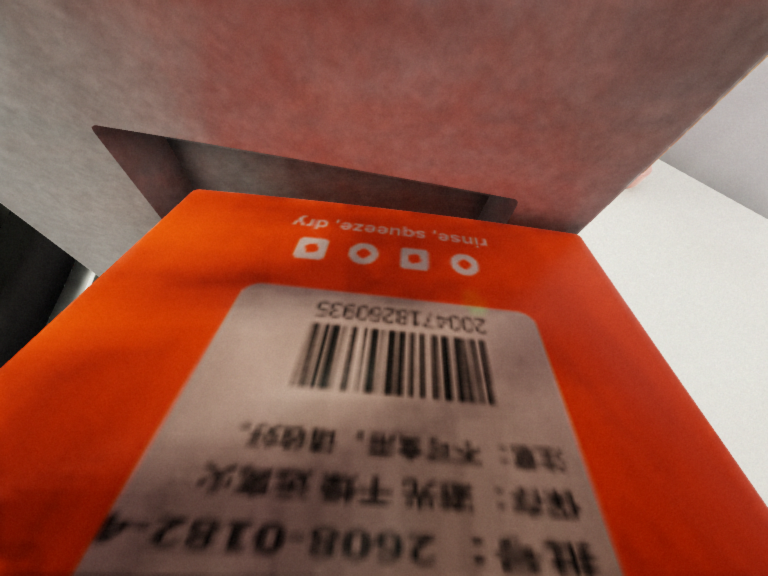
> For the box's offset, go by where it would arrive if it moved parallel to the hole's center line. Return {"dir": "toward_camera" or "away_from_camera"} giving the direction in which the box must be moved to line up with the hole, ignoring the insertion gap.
{"dir": "toward_camera"}
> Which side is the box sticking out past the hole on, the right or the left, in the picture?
right
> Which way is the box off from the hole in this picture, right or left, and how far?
Right, 15 mm
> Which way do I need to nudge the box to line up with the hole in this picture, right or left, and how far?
Left, 15 mm
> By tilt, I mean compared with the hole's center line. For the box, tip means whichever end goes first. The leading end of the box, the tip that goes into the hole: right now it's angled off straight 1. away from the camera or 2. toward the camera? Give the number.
1
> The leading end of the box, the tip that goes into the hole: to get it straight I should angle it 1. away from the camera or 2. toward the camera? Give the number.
2
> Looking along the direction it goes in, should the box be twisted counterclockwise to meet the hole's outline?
No.
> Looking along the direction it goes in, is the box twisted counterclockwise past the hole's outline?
Yes.
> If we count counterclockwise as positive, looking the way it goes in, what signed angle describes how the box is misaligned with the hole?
2°
